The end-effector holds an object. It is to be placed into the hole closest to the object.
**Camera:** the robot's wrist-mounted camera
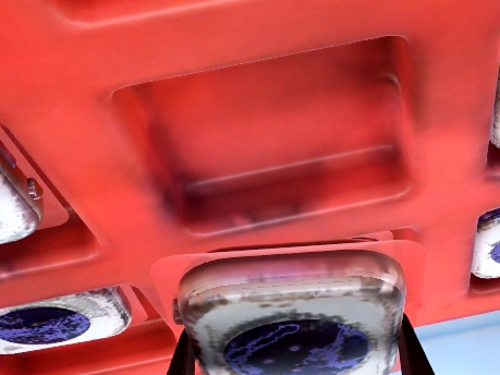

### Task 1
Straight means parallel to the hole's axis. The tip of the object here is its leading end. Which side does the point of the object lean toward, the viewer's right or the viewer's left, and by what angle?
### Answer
The viewer's right, 6°
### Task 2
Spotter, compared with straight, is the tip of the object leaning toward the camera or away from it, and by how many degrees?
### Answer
Away from the camera, 6°
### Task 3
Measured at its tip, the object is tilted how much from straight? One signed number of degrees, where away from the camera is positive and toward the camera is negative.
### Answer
+6°
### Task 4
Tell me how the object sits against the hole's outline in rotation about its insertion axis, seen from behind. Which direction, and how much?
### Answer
Clockwise, 6 degrees
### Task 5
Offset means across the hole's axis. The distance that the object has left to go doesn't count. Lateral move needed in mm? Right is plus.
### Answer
3 mm
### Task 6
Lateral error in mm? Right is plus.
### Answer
-3 mm
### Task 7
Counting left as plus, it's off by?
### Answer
3 mm
